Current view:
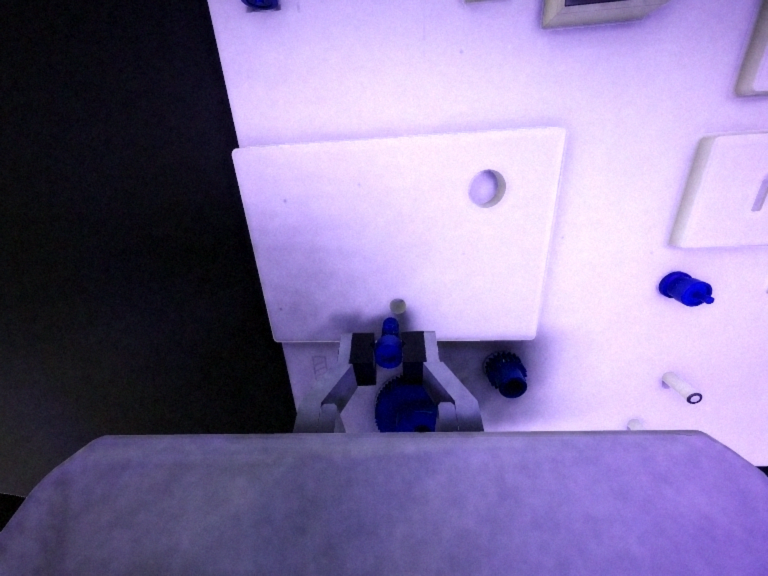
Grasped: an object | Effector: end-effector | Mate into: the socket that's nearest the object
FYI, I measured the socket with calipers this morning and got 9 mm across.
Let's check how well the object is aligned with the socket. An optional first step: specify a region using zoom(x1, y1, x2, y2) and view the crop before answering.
zoom(340, 280, 440, 380)
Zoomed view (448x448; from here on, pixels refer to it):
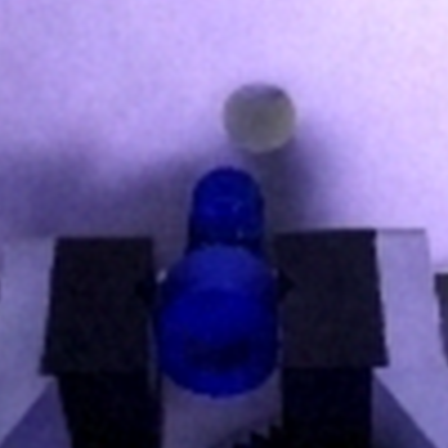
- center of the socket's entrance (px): [259, 117]
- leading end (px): [228, 198]
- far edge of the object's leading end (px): [225, 229]
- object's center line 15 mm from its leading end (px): [223, 268]
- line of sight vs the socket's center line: 26°
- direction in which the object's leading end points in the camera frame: [0.05, -0.39, 0.92]
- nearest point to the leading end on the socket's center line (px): [256, 162]
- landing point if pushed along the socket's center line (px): [232, 152]
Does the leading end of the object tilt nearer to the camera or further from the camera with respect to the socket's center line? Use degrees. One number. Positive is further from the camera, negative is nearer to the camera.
0
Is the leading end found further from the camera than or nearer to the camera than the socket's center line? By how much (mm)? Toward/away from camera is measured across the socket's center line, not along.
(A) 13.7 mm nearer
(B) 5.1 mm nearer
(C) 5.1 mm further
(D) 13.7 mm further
C
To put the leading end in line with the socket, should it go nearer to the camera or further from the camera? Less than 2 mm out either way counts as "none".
nearer
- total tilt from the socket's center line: 1°
